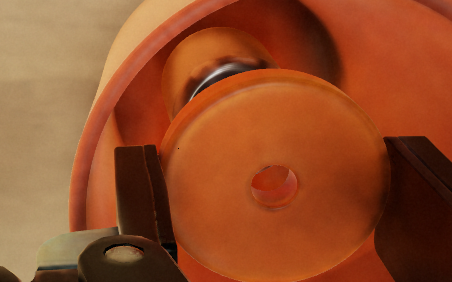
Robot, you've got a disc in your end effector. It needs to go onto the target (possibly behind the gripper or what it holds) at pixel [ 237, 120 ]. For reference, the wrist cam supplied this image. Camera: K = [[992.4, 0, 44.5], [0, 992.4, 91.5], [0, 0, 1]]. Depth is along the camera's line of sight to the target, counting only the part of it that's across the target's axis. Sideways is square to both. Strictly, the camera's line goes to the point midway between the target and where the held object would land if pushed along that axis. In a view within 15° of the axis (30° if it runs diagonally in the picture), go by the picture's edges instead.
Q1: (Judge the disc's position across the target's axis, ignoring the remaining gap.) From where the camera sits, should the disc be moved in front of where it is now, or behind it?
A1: behind
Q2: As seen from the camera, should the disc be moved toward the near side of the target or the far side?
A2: far
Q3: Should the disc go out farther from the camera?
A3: Yes
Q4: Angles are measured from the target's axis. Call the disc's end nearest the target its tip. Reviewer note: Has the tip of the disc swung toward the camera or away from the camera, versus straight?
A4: The tip has swung 3.1° toward the camera.
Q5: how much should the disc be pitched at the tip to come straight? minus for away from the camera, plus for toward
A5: -3.1°
